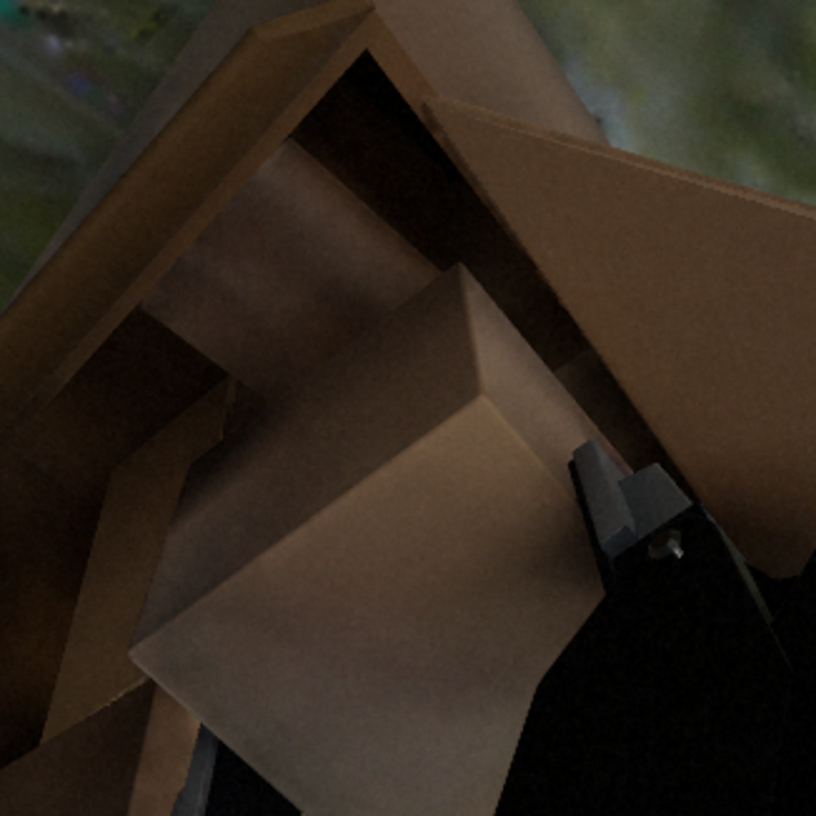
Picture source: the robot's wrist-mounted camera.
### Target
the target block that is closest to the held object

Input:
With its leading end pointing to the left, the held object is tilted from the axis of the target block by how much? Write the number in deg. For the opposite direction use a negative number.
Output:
-1

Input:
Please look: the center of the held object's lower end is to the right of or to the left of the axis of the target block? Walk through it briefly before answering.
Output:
Leading end at (424, 479), target block at (290, 290)
Gap along the axis ≈ 74.6 mm
Pushed straight on, it lands at (413, 259)
Its miss has a component of 122.5 px to the right
Scale that way ≈ 4.36 px/mm
Offset = 122.5 / 4.36 = 28.1 mm
So: right

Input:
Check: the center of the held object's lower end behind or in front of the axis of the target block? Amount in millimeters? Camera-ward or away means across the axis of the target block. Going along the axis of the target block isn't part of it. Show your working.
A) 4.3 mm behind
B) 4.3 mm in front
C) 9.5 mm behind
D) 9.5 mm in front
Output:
Leading end at (424, 479), target block at (290, 290)
Gap along the axis ≈ 74.6 mm
Pushed straight on, it lands at (413, 259)
Its miss has a component of 34.9 px toward the viewer
Scale that way ≈ 3.66 px/mm
Offset = 34.9 / 3.66 = 9.5 mm
So: D

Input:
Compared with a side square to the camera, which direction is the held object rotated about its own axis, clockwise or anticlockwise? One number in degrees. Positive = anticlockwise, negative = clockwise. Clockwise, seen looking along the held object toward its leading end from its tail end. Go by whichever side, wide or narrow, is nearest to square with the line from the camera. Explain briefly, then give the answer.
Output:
Across its leading end, its midline runs from (296, 572) to (560, 381)
Square to the camera, that would run from (255, 489) to (591, 469)
So it's rolled about 36° anticlockwise
So: 36

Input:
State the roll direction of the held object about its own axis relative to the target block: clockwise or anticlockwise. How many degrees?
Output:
clockwise, 5 deg

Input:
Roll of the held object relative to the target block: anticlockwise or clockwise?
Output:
clockwise

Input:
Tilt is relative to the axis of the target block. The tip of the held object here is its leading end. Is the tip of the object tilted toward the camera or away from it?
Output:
away
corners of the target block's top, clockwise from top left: (115, 292), (289, 133), (461, 288), (291, 422)
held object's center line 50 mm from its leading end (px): (434, 647)
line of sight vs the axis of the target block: 33 deg
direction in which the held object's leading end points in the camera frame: [-0.08, -0.38, 0.92]
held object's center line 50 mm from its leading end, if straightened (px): (436, 711)
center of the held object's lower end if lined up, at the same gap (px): (267, 516)
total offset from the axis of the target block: 29.7 mm
